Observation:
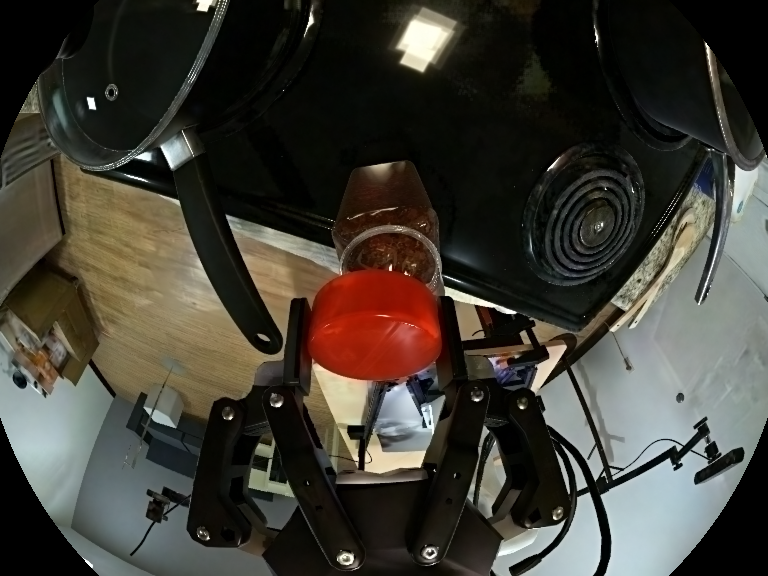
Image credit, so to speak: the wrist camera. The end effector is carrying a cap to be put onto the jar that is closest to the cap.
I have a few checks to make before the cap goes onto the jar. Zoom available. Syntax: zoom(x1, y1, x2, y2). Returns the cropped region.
zoom(270, 170, 510, 410)
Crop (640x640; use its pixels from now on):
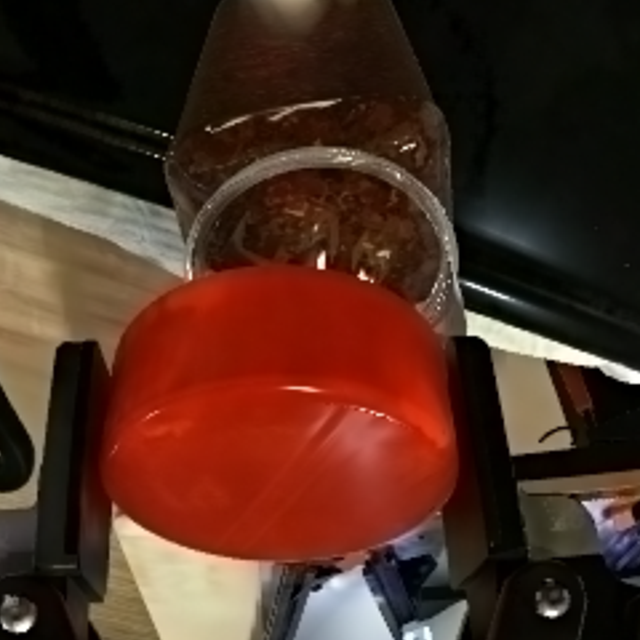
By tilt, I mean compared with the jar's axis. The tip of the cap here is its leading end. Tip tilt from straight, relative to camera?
8° toward the camera.
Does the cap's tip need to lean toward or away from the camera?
It needs to lean away from the camera.
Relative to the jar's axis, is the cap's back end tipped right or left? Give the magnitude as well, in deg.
0°
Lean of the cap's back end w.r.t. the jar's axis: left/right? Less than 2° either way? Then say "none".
none
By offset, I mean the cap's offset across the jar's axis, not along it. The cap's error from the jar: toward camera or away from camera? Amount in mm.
Away from camera, 1.7 mm.
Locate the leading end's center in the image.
(278, 382)
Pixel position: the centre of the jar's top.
(324, 346)
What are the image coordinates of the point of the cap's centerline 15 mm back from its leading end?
(278, 458)
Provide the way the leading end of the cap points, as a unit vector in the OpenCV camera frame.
[-0.02, -0.74, 0.67]
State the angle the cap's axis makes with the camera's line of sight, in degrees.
53
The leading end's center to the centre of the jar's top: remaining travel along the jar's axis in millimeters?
7.1 mm
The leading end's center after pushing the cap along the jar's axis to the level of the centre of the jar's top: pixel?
(279, 354)
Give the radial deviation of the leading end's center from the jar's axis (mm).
8.2
